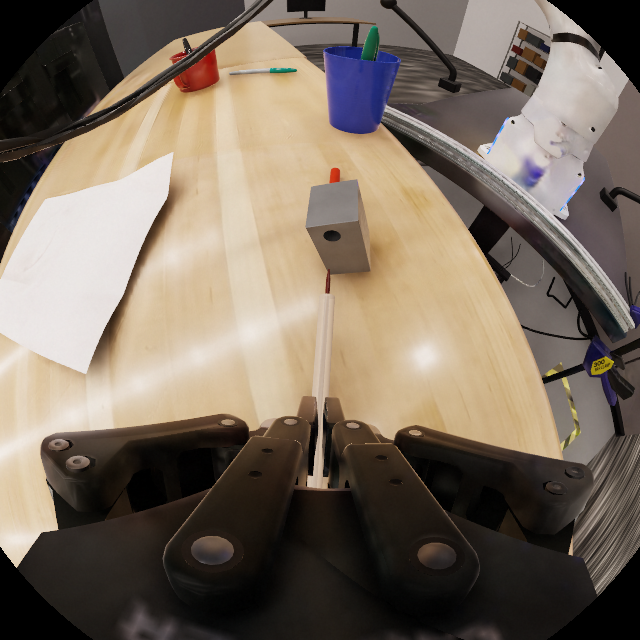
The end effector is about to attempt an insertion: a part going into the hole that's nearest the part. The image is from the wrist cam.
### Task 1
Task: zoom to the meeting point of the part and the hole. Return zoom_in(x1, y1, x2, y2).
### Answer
zoom_in(250, 200, 390, 340)
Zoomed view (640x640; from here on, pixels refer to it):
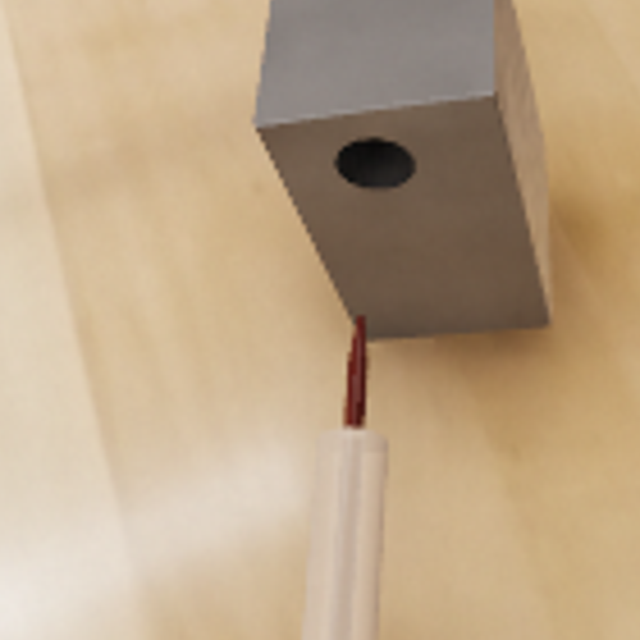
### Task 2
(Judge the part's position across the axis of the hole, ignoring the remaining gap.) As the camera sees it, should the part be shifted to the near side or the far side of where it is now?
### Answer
the near side
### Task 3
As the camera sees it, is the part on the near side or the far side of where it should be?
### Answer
the far side
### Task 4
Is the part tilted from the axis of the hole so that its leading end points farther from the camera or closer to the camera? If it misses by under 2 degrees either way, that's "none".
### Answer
Closer
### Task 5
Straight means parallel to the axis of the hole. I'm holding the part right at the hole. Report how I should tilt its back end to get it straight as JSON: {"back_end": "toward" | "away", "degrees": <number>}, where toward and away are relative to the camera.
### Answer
{"back_end": "toward", "degrees": 4.8}
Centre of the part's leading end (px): (361, 316)
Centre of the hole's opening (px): (375, 164)
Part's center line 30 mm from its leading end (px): (344, 560)
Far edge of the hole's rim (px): (373, 189)
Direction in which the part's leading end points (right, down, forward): [0.07, -0.95, 0.30]
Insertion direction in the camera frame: [0.07, -0.92, 0.38]
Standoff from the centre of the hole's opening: 17.9 mm
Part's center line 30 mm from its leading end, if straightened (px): (345, 553)
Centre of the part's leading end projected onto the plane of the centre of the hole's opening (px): (368, 198)
